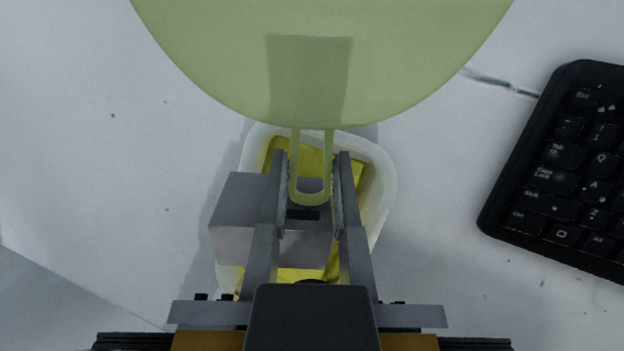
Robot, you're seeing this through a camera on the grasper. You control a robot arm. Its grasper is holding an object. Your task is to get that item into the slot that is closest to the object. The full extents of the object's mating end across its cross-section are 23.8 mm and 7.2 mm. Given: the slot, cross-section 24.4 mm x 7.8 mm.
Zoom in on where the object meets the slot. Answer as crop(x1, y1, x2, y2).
crop(210, 30, 420, 240)
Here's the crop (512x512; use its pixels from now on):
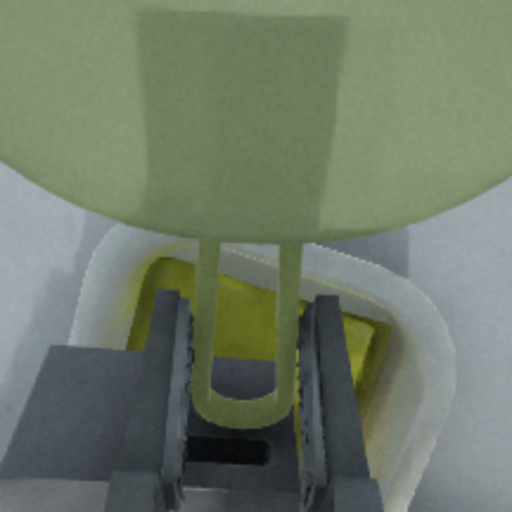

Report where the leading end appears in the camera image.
[241, 420]

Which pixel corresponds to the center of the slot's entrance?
[217, 449]

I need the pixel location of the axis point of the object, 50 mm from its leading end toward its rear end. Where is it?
[249, 244]

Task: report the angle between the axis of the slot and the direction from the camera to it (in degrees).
42°

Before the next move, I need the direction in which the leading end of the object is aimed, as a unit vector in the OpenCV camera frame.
[-0.04, 0.71, 0.70]

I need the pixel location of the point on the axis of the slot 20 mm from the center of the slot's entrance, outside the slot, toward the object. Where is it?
[224, 385]

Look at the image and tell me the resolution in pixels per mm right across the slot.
4.3

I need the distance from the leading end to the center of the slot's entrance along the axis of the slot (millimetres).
1.8 mm

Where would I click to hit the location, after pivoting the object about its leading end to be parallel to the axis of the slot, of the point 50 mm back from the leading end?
[267, 232]

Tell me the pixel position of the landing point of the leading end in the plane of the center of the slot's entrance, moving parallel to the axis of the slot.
[240, 425]

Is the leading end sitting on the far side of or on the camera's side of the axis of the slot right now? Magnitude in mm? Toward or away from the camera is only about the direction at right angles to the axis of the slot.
far side, 8.6 mm

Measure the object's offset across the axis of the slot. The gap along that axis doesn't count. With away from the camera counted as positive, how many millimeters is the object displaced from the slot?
8.6 mm

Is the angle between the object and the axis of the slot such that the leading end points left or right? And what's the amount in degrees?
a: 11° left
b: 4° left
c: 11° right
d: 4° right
d

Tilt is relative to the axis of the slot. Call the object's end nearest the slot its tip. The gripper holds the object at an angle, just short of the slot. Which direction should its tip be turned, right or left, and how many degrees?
Left, 4 degrees

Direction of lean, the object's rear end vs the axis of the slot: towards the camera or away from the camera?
towards

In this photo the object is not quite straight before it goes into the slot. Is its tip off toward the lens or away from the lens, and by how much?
Away from the lens, 6°
